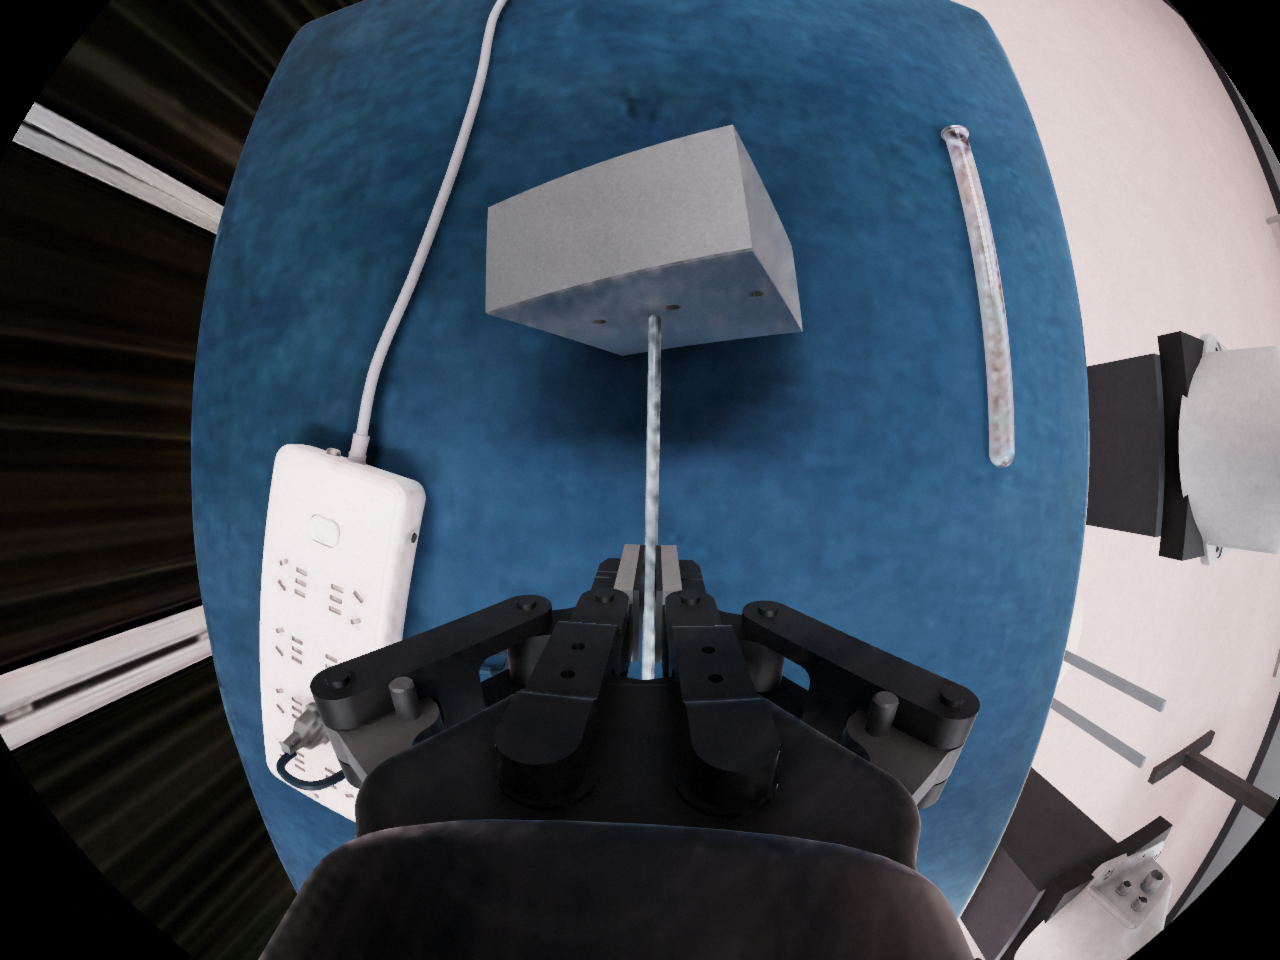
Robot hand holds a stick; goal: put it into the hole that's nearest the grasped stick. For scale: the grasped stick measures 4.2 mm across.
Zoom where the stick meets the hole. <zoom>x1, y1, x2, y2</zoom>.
<zoom>620, 280, 740, 400</zoom>
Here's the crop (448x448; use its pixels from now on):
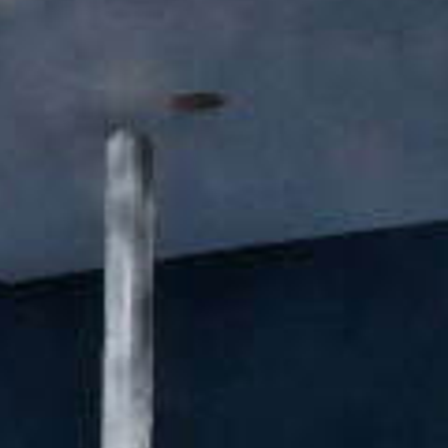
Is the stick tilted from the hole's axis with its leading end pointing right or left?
Right
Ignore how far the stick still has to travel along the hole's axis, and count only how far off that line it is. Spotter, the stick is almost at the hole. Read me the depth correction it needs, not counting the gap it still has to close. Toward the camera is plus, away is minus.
+3 mm
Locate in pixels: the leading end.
(131, 134)
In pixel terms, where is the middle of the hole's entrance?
(196, 102)
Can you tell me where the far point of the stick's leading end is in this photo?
(132, 141)
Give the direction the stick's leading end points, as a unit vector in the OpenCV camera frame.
[0.02, -1.00, 0.01]
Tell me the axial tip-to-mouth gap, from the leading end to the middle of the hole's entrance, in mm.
2
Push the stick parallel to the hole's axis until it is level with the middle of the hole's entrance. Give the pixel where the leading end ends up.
(129, 116)
